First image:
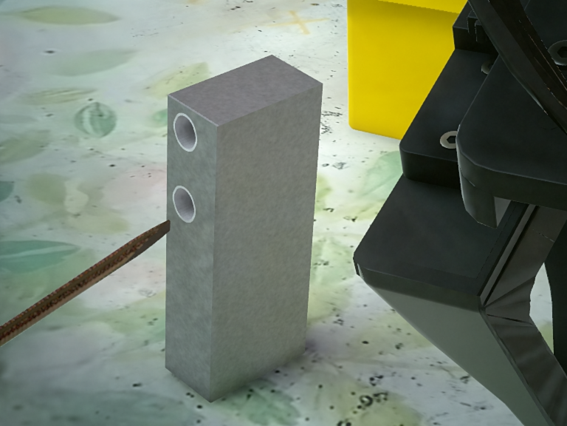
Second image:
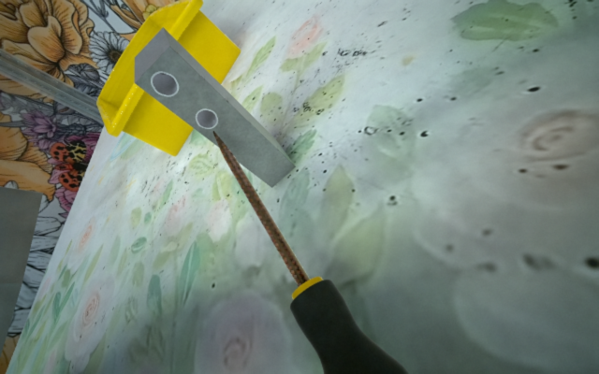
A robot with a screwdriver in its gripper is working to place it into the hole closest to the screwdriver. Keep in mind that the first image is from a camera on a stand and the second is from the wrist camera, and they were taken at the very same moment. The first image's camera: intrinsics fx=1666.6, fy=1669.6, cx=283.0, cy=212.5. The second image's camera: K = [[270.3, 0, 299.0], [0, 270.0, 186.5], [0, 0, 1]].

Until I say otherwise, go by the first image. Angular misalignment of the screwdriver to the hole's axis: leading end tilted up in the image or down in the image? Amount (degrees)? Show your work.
Leading end at (169, 225)
50 mm back along its center line: (42, 309)
If it were straight, that would be at (38, 282)
The difference has a component of 25.8 px down in the image
At about 3.33 px/mm, that's 25.8 / 3.33 = 7.7 mm
Its tail end leans asin(7.7 / 50) = 9° that way, so its leading end points up in the image
Answer: Up, 9 deg
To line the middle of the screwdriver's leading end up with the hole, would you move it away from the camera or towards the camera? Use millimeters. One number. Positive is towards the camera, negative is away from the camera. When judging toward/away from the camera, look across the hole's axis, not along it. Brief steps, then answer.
The first image: leading end at (169, 225), hole at (184, 204)
The second image: leading end at (215, 134), hole at (207, 119)
Let g be the gap along the axis, d the offset away from the first image's camera, and s the offset downward in the first image
s ≈ 4.2 mm
In the first image it looks 6.9 mm out along the axis: 0.85 g + 0.53 d = 6.9
In the second image it looks 9.0 mm out along the axis: 0.44 g + 0.83 d + 0.35 s = 9.0
Solving: g = 3.7 mm, d = 7.1 mm
Answer: 7.1
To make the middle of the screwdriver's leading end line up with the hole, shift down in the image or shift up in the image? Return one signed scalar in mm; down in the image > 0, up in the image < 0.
-4.2
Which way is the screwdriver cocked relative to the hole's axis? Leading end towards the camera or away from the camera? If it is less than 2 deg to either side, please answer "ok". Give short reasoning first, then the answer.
If it were straight, the screwdriver would be seen about 58° from end-on
It's seen about 67° from end-on
Its tail end leans 67 - 58 = 9° away from the camera, so its leading end points towards the camera
Answer: Towards
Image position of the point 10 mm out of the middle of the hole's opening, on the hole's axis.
(159, 215)
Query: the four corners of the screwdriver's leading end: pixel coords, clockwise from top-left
(168, 218), (170, 221), (170, 231), (168, 228)
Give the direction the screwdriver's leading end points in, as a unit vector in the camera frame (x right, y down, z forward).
[0.74, -0.51, 0.44]
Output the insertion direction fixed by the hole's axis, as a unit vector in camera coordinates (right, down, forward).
[0.74, -0.34, 0.58]
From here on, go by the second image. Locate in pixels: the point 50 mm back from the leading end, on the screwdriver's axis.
(253, 197)
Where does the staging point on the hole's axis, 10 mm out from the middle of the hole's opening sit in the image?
(210, 127)
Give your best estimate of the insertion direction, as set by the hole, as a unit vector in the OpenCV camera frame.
[-0.42, -0.60, 0.68]
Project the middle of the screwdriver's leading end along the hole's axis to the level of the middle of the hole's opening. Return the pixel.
(214, 131)
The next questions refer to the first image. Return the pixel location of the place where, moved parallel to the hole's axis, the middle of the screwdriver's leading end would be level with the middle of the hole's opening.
(178, 221)
